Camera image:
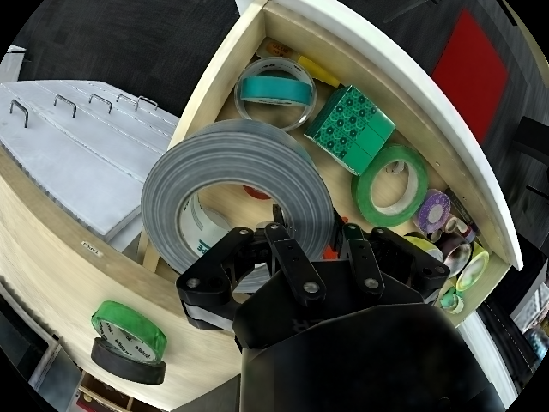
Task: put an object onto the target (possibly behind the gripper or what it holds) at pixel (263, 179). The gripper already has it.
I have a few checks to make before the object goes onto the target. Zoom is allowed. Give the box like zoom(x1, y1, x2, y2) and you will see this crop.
zoom(150, 110, 390, 350)
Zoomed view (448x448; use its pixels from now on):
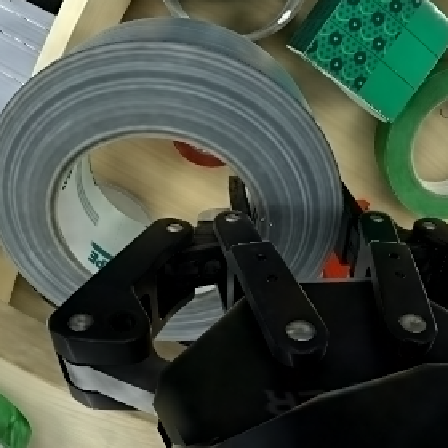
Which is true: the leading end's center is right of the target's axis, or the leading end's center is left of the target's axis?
left
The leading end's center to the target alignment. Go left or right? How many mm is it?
right, 18 mm
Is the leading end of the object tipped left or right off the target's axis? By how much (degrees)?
left, 3.3 degrees
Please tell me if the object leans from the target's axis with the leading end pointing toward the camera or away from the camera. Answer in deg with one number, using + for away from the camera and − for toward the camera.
-6.9
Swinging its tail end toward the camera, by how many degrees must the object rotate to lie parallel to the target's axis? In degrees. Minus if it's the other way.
+6.9
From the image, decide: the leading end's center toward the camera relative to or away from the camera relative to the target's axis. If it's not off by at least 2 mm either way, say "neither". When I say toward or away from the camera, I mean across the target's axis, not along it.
neither
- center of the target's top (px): x=211, y=130
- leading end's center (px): x=168, y=166
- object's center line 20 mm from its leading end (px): x=163, y=189
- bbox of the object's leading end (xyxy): [30, 17, 316, 272]
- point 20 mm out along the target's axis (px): x=210, y=140
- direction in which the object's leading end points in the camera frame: [-0.03, -0.52, 0.85]
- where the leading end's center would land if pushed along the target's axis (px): x=185, y=122
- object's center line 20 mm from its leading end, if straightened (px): x=161, y=184
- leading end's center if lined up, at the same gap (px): x=204, y=176
